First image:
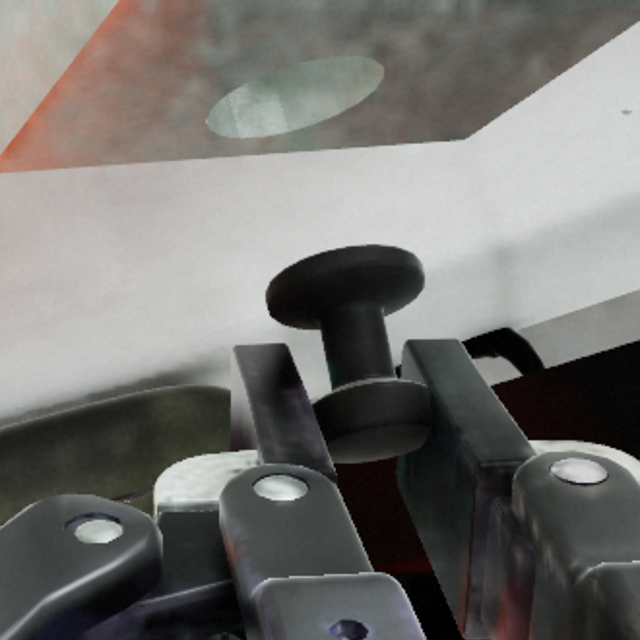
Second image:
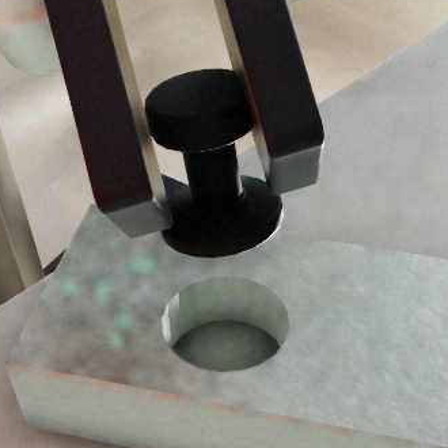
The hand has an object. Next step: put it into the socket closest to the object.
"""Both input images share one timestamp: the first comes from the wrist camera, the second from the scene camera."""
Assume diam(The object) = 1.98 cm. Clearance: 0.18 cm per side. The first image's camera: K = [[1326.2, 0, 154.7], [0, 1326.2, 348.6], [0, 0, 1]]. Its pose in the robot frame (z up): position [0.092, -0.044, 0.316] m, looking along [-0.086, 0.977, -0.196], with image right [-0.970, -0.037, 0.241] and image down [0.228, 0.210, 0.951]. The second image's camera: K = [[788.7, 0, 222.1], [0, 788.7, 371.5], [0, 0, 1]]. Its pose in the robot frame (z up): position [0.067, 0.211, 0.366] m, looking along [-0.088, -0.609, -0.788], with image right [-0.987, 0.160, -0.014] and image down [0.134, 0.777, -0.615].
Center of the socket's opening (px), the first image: [295, 99]
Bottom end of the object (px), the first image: [342, 277]
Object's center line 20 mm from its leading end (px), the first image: [373, 428]
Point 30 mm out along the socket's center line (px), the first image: [358, 320]
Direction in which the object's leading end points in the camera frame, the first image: [-0.13, -0.92, 0.36]
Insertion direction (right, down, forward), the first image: [-0.24, -0.95, 0.20]
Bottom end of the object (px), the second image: [222, 223]
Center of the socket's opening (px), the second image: [225, 321]
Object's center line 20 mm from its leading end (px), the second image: [200, 105]
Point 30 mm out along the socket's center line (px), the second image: [223, 192]
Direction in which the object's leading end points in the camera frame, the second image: [0.15, 0.71, 0.69]
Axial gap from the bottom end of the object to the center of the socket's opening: 24.1 mm
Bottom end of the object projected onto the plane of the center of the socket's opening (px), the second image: [223, 323]
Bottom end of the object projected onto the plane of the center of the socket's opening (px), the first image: [292, 101]
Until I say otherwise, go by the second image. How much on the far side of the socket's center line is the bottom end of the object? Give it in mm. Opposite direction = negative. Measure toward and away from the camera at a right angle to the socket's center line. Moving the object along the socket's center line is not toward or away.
-0.5
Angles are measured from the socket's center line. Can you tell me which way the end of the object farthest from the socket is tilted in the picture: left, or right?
Left
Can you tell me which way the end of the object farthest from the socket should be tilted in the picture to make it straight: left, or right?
Right
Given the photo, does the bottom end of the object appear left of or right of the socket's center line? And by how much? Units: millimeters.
Left, 0.3 mm
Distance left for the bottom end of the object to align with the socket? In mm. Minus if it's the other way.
-0.3
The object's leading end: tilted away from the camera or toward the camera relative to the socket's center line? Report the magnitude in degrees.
Toward, 8 degrees
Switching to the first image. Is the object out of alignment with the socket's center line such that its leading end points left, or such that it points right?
Right
